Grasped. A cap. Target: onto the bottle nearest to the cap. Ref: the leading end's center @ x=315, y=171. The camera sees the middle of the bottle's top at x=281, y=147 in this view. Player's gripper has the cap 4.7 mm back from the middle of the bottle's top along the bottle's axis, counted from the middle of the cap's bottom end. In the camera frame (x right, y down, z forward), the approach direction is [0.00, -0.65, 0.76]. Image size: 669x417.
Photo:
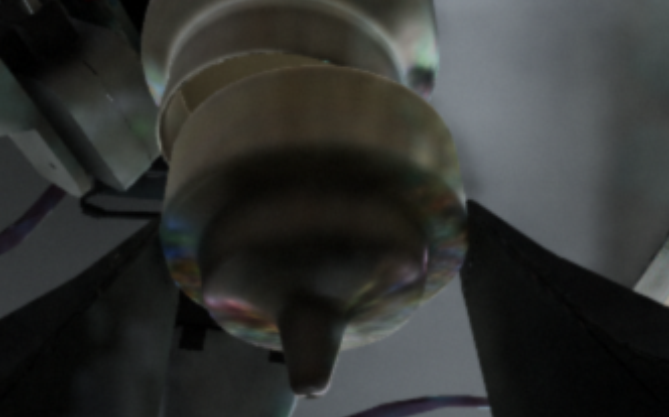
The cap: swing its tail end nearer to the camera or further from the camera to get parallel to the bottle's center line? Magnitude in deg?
0°

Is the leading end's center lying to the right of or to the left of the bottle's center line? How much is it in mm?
Right, 7.6 mm

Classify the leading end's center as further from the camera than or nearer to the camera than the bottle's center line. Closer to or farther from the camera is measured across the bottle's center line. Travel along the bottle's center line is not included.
Further

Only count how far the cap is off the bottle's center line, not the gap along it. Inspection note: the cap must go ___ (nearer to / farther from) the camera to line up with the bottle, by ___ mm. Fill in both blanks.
Nearer to, 1.6 mm
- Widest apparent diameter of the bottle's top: 251 px
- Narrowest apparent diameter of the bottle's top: 175 px
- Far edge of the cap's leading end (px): x=306, y=255
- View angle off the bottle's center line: 46°
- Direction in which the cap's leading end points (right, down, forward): [-0.05, -0.66, 0.75]
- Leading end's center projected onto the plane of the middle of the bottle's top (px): x=316, y=155
